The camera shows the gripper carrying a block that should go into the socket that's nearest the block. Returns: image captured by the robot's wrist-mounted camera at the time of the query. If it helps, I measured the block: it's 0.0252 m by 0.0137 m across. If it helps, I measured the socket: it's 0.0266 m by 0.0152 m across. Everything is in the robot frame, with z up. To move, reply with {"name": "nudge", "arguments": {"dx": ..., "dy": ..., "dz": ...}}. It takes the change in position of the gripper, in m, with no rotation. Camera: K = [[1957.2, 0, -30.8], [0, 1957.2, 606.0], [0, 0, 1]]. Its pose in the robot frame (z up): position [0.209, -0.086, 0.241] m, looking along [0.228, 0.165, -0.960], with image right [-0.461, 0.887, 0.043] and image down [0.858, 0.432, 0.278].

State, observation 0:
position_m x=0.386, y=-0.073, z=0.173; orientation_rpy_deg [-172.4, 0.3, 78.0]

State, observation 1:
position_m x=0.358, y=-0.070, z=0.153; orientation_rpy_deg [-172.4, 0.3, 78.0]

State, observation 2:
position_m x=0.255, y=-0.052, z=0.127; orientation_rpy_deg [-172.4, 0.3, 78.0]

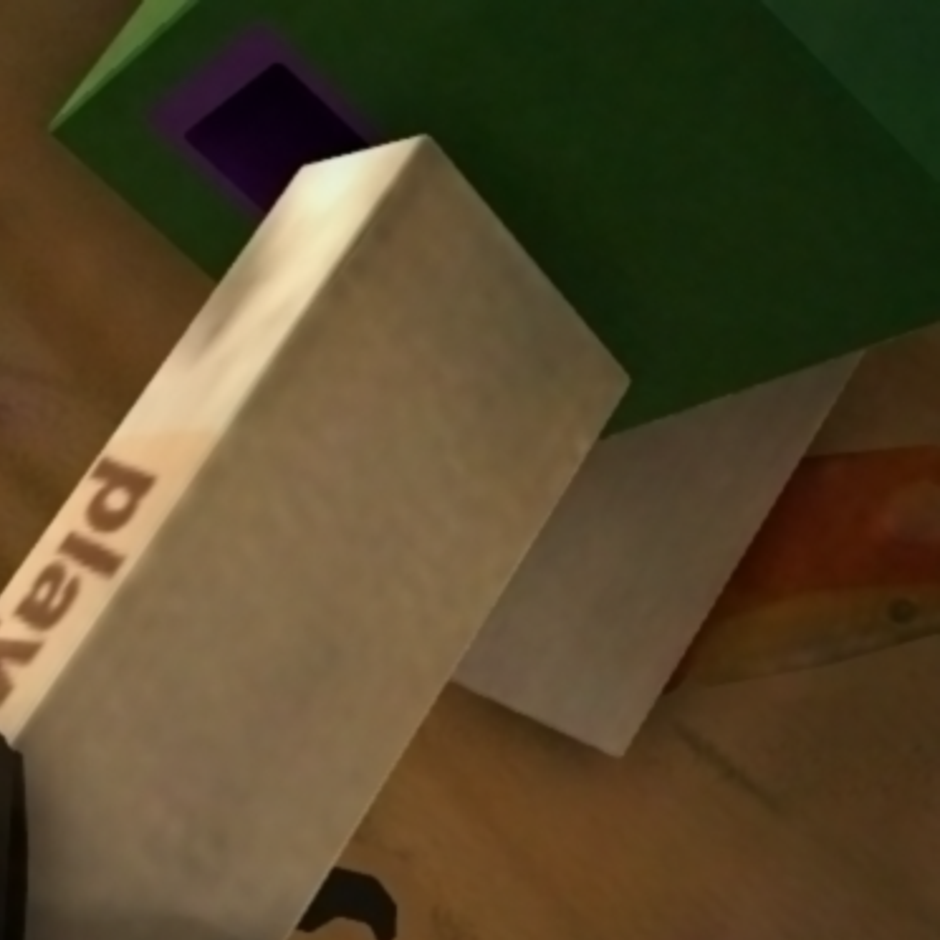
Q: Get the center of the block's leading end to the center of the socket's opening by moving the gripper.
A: {"name": "nudge", "arguments": {"dx": 0.000, "dy": -0.005, "dz": -0.018}}
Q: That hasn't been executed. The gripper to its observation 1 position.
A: {"name": "nudge", "arguments": {"dx": 0.103, "dy": -0.018, "dz": 0.026}}
